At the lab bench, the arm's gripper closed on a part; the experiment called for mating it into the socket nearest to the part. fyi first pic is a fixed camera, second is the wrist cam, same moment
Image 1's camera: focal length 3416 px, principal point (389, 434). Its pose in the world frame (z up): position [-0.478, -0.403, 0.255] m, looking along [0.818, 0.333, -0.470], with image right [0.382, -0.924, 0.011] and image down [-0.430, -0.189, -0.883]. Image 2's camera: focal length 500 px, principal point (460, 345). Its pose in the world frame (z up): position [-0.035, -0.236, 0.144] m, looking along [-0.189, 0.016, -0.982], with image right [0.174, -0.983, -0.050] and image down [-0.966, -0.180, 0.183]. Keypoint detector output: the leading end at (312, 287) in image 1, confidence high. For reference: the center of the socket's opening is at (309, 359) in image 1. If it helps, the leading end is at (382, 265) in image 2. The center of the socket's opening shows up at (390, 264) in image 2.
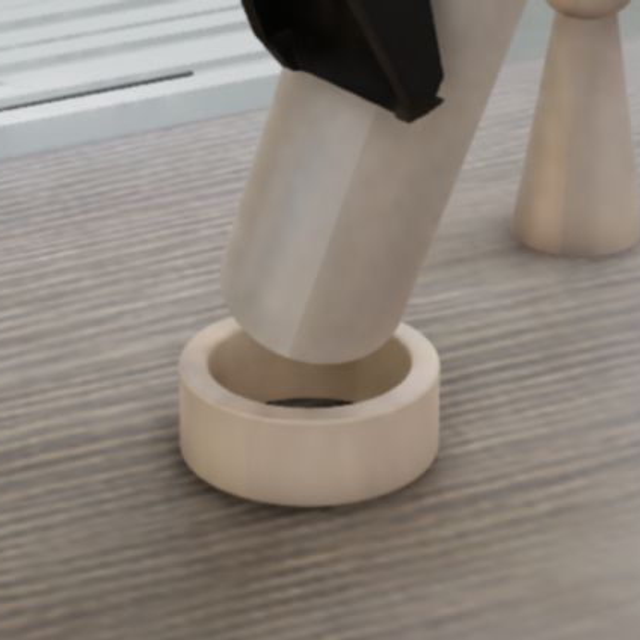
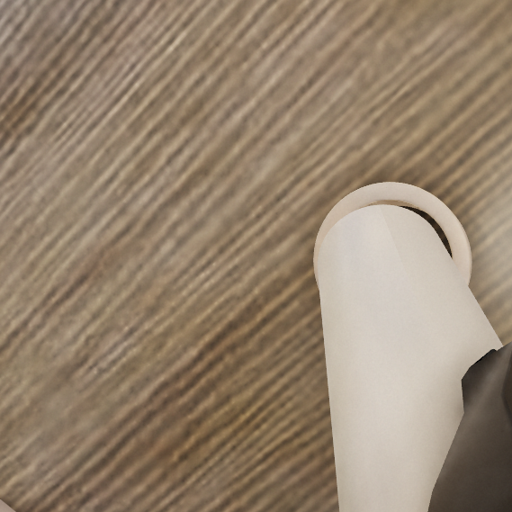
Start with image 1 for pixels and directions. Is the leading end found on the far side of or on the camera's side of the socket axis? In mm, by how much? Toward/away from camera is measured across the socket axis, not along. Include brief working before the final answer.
Leading end at (312, 287), socket at (309, 359)
Gap along the axis ≈ 12.6 mm
Pushed straight in, it lands at (312, 360)
Its miss has a component of 0.6 px towards the camera
Scale that way ≈ 2.89 px/mm
Offset = 0.6 / 2.89 = 0.2 mm
So: camera's side, 0.2 mm

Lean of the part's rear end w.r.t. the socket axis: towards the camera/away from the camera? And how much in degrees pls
towards, 29°

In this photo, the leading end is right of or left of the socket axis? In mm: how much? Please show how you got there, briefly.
Leading end at (312, 287), socket at (309, 359)
Gap along the axis ≈ 12.6 mm
Pushed straight in, it lands at (312, 360)
Its miss has a component of 3.0 px right
Scale that way ≈ 6.42 px/mm
Offset = 3.0 / 6.42 = 0.5 mm
So: right, 0.5 mm

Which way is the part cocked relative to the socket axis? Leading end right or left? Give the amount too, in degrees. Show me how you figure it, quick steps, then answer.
Leading end at (312, 287)
30 mm back along its center line: (353, 169)
If it were straight, that would be at (312, 106)
The difference has a component of 40.6 px right
At about 6.74 px/mm, that's 40.6 / 6.74 = 6.0 mm
Its rear end leans asin(6.0 / 30) = 12° that way, so its leading end points left
So: left, 12°
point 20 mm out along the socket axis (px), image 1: (309, 242)
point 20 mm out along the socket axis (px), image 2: (373, 266)
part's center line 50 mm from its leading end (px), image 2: (428, 408)
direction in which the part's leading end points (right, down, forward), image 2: [-0.26, -0.56, 0.79]
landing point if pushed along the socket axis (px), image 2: (392, 264)
